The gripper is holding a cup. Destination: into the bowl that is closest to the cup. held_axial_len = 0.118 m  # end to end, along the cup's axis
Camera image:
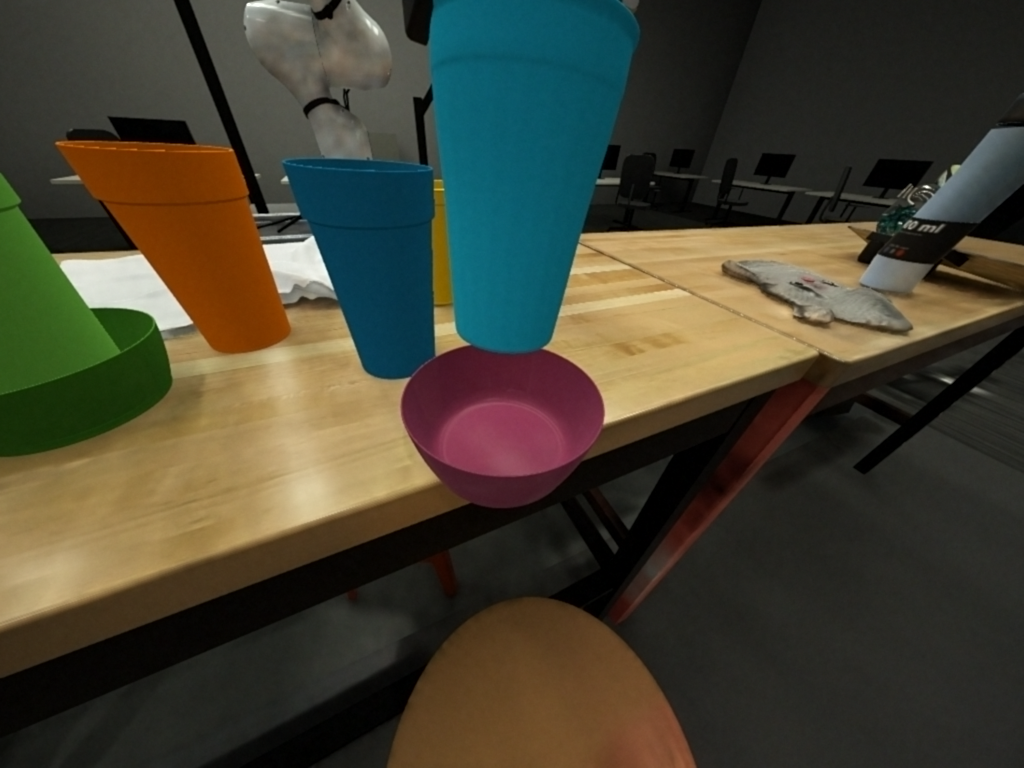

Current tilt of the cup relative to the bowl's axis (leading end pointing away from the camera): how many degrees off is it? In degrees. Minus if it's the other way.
-6

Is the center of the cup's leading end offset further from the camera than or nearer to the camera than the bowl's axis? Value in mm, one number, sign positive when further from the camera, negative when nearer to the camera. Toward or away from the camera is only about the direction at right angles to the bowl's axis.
11

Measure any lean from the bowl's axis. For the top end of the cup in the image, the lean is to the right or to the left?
right

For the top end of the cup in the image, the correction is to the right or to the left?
left
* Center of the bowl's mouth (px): (504, 392)
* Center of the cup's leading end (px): (504, 333)
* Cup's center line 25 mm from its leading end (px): (508, 289)
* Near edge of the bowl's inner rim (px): (500, 475)
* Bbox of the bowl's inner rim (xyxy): [402, 343, 602, 475]
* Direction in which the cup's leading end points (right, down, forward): [-0.10, 0.84, 0.53]
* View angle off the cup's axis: 67°
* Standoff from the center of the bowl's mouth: 34 mm
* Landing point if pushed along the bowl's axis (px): (501, 381)
